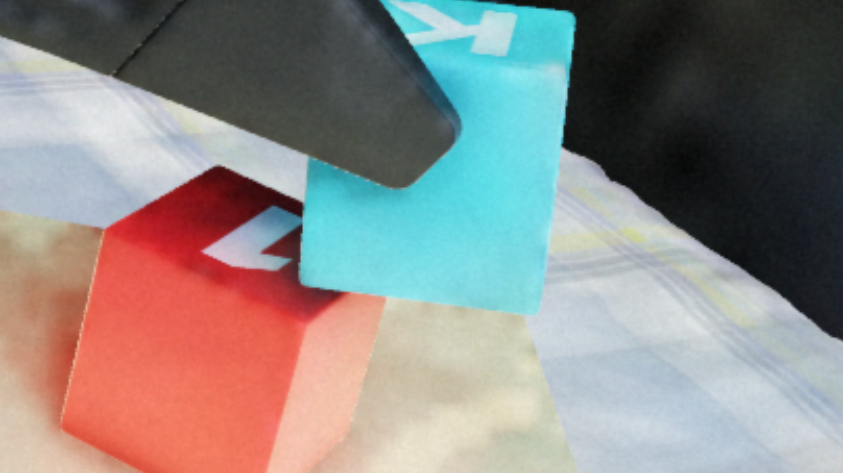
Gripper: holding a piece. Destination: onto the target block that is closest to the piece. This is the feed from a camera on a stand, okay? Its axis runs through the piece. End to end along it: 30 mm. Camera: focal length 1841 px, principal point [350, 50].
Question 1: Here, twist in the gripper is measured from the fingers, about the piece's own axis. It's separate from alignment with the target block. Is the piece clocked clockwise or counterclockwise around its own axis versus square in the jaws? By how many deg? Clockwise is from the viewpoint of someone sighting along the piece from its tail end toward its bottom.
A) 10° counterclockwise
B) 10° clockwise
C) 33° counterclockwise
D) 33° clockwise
A
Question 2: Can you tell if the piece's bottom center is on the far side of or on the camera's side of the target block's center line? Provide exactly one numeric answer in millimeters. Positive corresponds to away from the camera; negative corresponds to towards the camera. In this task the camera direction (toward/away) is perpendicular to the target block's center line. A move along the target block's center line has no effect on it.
-1
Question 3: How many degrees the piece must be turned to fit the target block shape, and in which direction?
16° clockwise
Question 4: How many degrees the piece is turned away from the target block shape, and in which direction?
16° counterclockwise
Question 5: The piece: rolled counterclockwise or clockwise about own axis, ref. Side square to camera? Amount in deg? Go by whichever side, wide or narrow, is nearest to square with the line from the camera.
5° clockwise
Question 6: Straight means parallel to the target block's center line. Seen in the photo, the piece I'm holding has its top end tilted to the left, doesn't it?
Yes
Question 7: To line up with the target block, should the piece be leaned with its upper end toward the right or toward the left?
Its upper end should be leaned toward the right.
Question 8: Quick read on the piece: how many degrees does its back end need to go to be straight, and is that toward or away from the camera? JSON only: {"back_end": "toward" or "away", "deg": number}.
{"back_end": "toward", "deg": 3}
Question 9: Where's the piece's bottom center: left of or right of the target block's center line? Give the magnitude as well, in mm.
22 mm right
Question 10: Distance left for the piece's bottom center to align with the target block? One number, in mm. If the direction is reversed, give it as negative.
22
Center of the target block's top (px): [257, 236]
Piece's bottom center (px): [430, 257]
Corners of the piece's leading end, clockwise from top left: [336, 203], [552, 230], [538, 319], [296, 287]
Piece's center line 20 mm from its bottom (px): [444, 108]
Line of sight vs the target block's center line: 63°
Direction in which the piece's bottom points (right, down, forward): [-0.07, 0.95, 0.29]
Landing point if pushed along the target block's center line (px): [422, 284]
